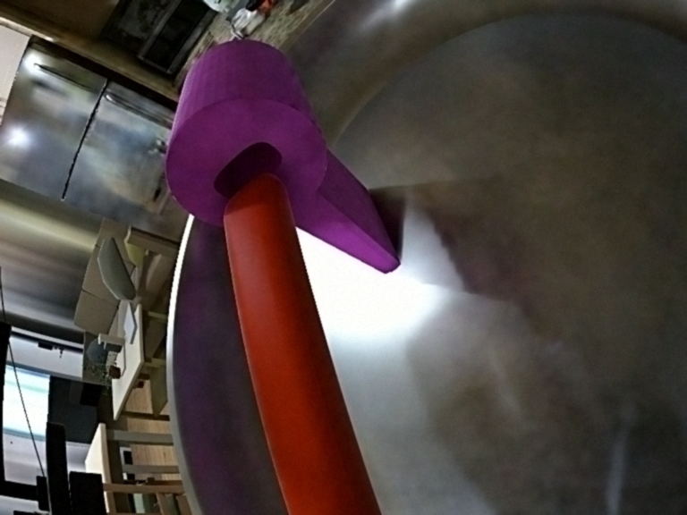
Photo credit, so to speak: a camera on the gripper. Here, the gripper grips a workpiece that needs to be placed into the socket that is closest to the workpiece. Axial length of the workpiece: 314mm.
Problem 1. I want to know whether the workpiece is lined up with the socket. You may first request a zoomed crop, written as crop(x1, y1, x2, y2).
crop(40, 50, 390, 400)
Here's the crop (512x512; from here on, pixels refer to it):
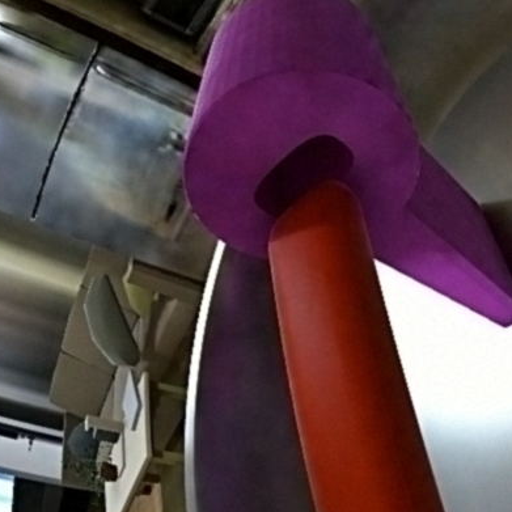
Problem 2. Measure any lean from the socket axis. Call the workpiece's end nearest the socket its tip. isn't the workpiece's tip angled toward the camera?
yes
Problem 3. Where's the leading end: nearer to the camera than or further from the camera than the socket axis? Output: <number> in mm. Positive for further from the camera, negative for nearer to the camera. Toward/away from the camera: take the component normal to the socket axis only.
4.6
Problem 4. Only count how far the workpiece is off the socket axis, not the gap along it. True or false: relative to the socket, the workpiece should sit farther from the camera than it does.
False
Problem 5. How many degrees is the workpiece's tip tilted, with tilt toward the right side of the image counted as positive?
-2°
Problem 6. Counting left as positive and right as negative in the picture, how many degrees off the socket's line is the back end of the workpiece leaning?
-2°
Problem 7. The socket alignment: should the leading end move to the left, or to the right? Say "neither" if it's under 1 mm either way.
neither
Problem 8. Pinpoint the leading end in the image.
(309,202)
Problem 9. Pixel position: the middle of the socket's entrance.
(302,179)
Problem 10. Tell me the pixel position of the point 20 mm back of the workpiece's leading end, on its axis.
(327,297)
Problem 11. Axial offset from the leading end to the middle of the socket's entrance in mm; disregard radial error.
0.6 mm
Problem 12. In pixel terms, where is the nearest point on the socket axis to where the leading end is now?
(303,181)
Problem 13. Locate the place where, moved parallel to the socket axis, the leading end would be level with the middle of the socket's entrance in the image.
(308,200)
